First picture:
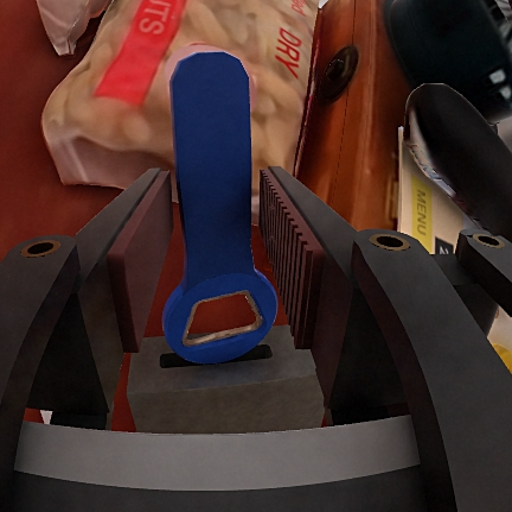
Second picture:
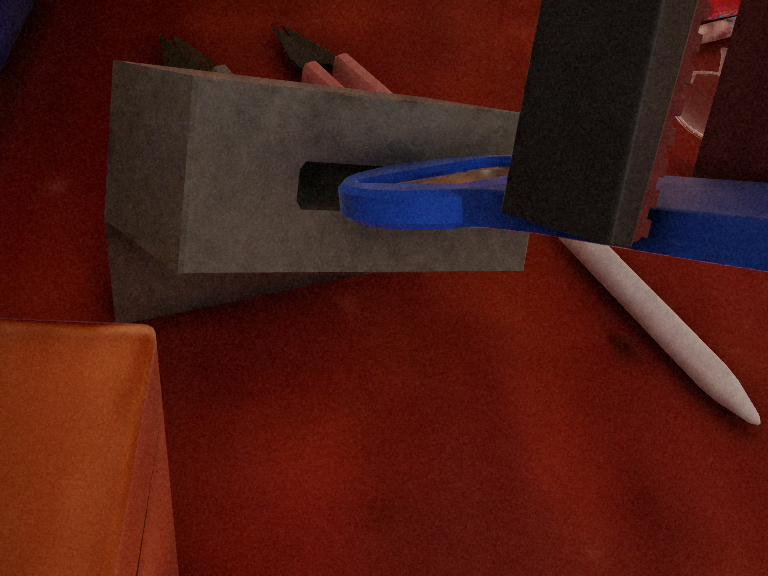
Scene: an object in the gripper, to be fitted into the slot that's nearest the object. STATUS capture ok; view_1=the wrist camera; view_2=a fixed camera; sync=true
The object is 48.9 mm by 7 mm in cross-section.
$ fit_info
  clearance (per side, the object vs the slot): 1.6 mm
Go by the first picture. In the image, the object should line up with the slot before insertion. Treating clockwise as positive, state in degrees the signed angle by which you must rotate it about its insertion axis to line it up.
+11°
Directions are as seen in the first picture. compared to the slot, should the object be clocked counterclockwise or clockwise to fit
clockwise
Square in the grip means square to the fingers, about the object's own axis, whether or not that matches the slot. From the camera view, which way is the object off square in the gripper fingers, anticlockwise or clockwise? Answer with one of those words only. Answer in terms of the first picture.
anticlockwise
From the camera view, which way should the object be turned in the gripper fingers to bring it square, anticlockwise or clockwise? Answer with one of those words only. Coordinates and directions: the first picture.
clockwise
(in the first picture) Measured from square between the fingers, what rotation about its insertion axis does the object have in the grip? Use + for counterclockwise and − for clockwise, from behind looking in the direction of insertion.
17°
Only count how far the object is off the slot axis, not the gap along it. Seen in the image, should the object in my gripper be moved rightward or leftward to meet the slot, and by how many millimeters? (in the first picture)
Leftward, 4 mm
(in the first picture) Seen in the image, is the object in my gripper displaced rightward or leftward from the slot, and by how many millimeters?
Rightward, 4 mm
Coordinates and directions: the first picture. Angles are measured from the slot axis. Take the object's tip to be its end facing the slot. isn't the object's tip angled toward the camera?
no
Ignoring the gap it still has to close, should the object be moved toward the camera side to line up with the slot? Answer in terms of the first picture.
No
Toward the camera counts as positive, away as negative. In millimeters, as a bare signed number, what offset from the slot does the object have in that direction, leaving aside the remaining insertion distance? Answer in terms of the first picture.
2
